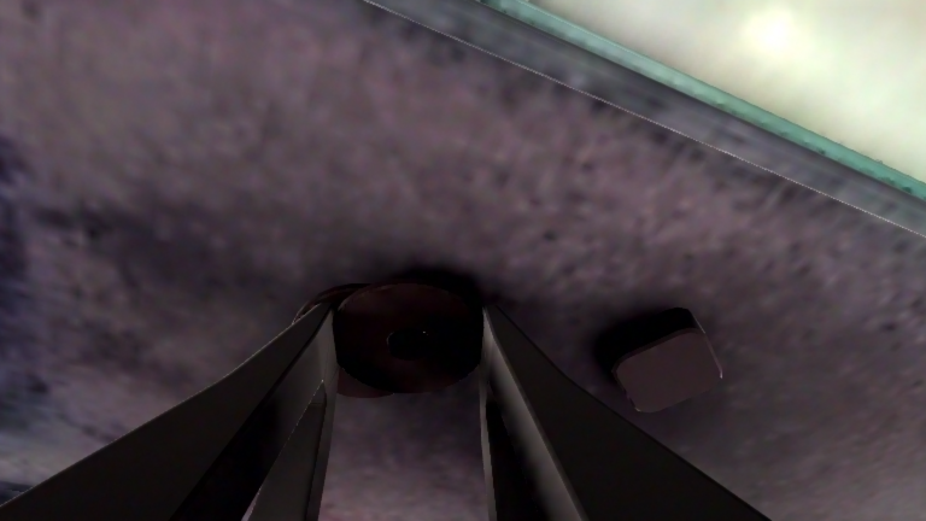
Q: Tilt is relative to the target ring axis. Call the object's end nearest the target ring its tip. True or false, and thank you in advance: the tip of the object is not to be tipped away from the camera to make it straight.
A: False
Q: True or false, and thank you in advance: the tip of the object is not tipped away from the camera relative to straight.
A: True
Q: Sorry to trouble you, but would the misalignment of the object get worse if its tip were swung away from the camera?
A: No
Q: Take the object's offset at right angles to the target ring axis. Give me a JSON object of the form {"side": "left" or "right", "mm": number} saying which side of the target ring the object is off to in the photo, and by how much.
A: {"side": "right", "mm": 8}
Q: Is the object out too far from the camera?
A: No
